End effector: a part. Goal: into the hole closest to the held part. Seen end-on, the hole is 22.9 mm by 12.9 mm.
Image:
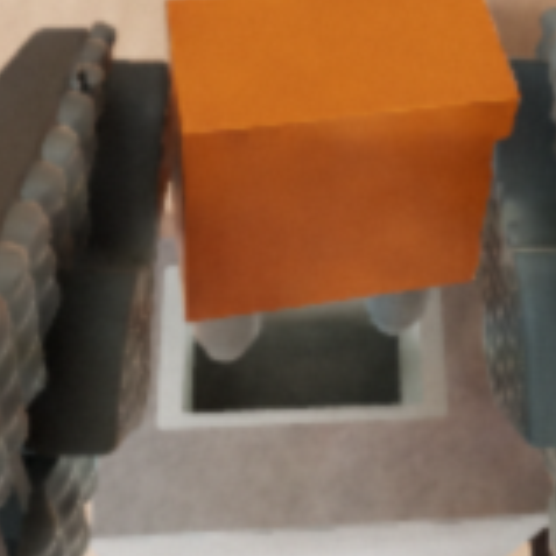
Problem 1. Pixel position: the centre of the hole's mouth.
x=304, y=340
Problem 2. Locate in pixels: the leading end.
x=311, y=330
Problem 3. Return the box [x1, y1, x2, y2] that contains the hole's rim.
[181, 272, 423, 413]
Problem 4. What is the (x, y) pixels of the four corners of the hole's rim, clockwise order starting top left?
x=187, y=278, x=416, y=272, x=423, y=403, x=181, y=413
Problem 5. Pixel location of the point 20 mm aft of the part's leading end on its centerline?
x=325, y=190
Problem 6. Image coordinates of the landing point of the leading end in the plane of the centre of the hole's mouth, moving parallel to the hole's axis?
x=303, y=379
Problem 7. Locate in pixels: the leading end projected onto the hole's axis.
x=311, y=287
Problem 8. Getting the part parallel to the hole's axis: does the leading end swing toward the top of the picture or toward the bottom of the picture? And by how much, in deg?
Up, 15°
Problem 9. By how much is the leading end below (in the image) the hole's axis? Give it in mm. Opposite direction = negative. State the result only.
4
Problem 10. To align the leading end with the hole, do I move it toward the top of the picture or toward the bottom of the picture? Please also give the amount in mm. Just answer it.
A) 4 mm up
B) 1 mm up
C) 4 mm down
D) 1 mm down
A
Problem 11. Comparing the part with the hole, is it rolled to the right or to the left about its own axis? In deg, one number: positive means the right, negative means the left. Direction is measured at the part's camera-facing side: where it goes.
8
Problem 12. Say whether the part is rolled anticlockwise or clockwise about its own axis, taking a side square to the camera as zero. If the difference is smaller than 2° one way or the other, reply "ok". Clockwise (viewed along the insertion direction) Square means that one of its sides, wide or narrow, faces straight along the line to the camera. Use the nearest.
Anticlockwise
